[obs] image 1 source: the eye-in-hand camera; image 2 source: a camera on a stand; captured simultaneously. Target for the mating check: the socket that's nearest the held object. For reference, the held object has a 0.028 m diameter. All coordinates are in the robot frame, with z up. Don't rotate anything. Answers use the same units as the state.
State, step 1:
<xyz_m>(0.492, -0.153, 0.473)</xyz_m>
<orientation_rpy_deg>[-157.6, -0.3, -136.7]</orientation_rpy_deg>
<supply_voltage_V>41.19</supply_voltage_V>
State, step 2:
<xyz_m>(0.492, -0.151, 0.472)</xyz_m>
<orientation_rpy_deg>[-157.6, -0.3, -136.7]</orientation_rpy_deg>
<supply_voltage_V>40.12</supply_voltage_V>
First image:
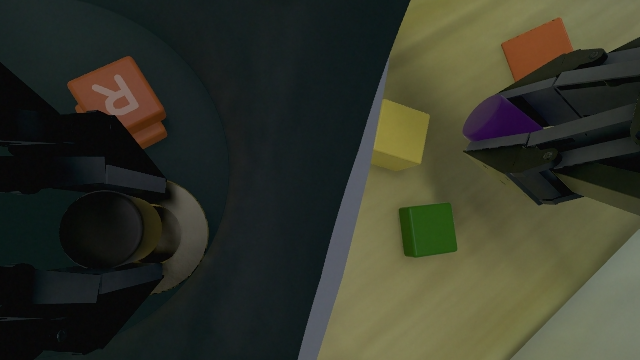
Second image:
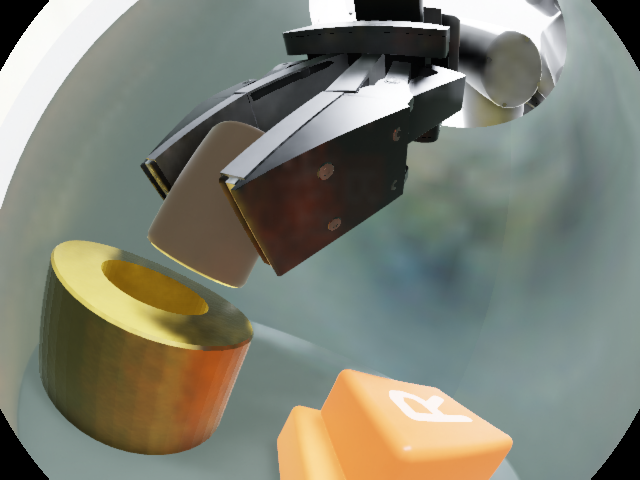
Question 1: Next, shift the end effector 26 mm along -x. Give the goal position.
(0.466, -0.151, 0.472)
